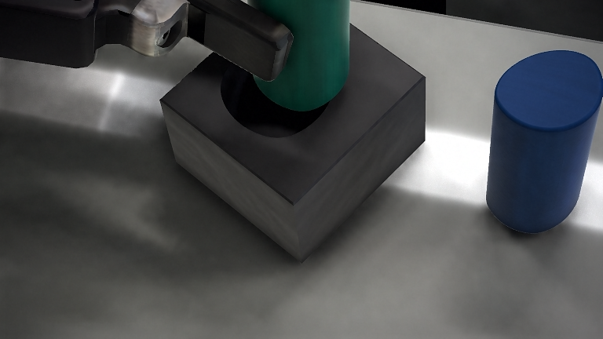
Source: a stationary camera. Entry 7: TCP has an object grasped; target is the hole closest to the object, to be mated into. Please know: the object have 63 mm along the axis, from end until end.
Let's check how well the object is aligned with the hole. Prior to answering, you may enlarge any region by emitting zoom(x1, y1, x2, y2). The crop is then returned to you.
zoom(120, 0, 410, 290)
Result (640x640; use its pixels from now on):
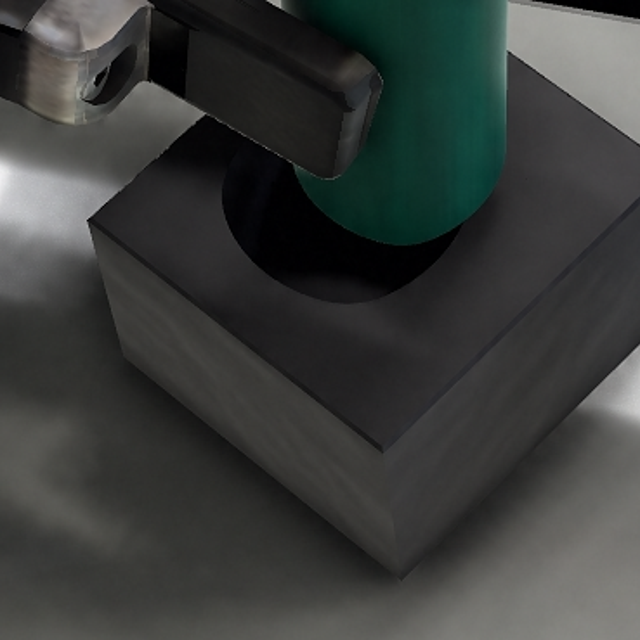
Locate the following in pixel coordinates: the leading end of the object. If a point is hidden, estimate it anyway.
[399, 160]
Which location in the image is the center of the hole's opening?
[347, 194]
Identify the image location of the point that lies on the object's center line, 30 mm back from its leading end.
[395, 14]
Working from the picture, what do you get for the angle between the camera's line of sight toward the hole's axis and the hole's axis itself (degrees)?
33°
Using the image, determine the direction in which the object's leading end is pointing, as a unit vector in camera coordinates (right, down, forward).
[0.02, 0.55, 0.83]
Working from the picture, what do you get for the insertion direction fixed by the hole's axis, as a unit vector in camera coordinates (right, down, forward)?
[0.06, 0.50, 0.87]
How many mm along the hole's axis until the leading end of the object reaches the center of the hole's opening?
6.0 mm
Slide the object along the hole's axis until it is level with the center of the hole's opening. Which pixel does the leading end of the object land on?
[402, 185]
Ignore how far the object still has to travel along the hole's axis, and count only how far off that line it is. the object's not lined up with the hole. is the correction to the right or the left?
to the left
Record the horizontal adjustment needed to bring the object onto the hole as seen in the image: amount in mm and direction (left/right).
7.3 mm left
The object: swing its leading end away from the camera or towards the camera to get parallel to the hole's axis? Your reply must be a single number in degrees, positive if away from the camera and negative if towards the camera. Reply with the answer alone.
3
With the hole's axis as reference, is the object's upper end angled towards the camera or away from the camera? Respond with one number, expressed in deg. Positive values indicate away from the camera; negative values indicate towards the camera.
3
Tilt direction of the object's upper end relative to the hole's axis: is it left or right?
right
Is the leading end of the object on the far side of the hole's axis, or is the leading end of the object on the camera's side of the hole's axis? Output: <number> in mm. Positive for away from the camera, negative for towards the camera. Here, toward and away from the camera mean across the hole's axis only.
0.3
